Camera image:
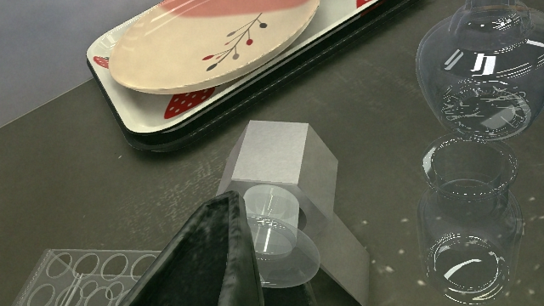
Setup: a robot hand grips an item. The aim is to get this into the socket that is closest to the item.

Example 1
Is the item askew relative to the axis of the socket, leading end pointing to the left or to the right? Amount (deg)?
1° right
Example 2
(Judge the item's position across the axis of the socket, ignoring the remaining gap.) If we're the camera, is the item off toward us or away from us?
toward us
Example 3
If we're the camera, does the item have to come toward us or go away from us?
away from us
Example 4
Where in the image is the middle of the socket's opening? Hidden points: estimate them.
x=269, y=216
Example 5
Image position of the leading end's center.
x=271, y=203
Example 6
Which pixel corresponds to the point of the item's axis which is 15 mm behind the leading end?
x=262, y=239
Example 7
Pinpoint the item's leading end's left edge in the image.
x=243, y=196
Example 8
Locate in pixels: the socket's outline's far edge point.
x=265, y=235
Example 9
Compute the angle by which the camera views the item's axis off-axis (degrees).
54
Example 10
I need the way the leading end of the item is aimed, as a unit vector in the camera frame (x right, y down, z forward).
[0.19, -0.71, 0.68]
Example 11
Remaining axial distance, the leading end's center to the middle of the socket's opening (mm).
1.0 mm
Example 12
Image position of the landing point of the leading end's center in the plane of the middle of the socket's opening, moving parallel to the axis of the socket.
x=271, y=200
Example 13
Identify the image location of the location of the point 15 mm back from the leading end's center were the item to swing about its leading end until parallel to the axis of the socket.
x=263, y=239
